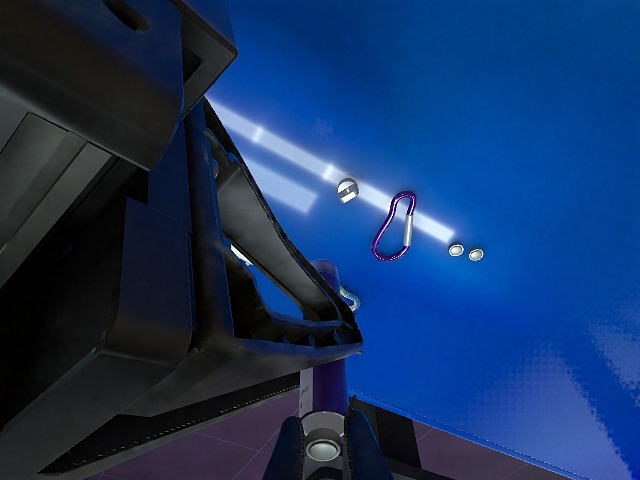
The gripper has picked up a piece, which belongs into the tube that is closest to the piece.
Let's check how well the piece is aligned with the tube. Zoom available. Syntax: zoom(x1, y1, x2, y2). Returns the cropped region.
zoom(280, 380, 380, 480)
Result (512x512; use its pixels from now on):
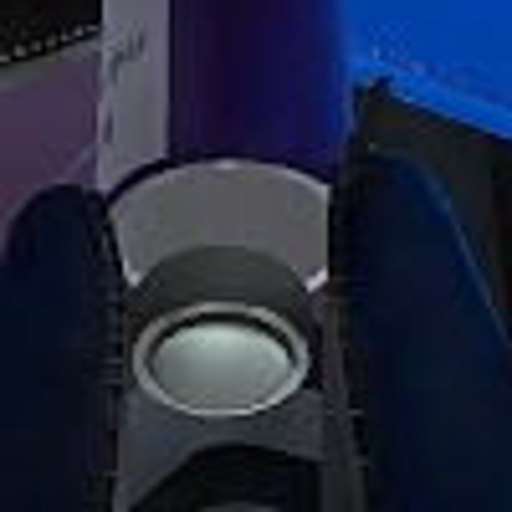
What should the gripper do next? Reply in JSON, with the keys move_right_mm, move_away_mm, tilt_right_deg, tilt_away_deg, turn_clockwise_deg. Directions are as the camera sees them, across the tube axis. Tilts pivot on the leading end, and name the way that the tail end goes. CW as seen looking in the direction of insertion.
{"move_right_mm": 0.5, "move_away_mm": -1.7, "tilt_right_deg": -1, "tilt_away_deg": 6, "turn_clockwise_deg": 0}
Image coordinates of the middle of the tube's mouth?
[229, 235]
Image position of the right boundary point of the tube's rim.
[342, 234]
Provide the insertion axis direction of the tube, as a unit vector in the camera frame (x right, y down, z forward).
[0.00, -0.56, 0.83]
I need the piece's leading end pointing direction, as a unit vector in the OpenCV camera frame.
[-0.01, -0.47, 0.88]
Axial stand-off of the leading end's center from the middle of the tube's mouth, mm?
2 mm
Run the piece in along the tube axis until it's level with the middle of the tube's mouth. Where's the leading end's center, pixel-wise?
[219, 255]
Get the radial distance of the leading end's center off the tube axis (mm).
2 mm
